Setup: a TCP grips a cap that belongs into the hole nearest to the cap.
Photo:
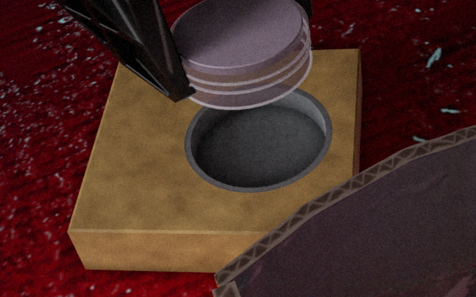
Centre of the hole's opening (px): (257, 134)
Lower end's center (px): (243, 67)
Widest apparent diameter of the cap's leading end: 138 px
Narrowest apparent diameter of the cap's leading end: 82 px
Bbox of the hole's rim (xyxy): [190, 87, 326, 187]
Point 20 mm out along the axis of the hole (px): (248, 87)
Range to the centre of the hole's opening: 26.0 cm
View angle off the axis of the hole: 44 deg

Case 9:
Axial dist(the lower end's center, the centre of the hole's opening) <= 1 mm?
No
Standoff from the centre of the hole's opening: 0.0284 m
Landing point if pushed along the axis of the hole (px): (256, 136)
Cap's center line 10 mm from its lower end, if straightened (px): (238, 39)
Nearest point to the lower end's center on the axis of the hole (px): (244, 65)

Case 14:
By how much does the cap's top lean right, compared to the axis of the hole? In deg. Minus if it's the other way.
1

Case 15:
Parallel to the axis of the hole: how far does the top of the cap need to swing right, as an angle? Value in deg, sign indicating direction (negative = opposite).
-1

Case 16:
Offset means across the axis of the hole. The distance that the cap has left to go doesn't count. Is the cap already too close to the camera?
Yes

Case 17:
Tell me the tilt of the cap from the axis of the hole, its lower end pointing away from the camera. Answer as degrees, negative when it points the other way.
-5

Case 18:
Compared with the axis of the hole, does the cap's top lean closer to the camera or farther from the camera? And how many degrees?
Farther, 5 deg
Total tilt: 5 deg
